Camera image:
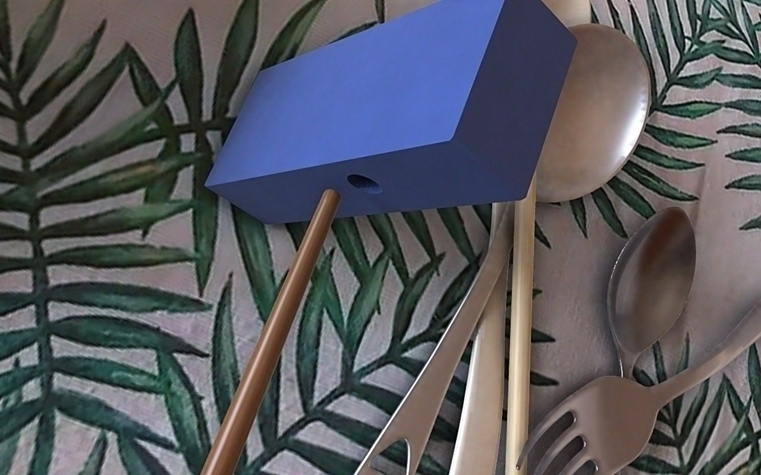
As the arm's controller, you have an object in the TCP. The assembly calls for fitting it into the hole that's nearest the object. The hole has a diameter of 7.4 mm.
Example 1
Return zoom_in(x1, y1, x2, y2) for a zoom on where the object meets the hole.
zoom_in(250, 110, 440, 300)
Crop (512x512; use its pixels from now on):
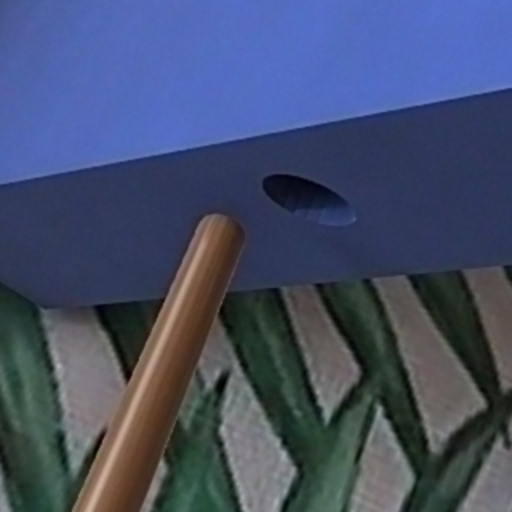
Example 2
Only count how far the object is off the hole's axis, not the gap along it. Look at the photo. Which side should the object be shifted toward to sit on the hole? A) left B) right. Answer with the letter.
B
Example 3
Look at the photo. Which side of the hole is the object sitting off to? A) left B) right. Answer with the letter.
A
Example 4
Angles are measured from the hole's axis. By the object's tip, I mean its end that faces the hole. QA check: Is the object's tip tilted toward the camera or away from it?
The tip is tilted 2° toward the camera.
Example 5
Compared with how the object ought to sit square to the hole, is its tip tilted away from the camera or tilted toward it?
Toward it
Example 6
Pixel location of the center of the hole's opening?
[308, 200]
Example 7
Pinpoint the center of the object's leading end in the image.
[227, 220]
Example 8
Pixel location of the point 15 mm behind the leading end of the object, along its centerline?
[151, 404]
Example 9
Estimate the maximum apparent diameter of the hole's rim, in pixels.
100 px
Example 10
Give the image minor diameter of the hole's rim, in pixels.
38 px
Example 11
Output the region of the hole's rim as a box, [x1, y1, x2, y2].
[261, 173, 355, 226]
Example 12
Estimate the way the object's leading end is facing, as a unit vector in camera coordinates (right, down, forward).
[0.34, -0.89, 0.30]
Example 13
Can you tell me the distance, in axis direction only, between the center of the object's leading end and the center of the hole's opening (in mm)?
4 mm
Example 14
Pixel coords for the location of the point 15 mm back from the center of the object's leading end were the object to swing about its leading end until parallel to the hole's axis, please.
[150, 402]
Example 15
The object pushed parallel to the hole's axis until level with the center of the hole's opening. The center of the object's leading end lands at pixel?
[246, 175]
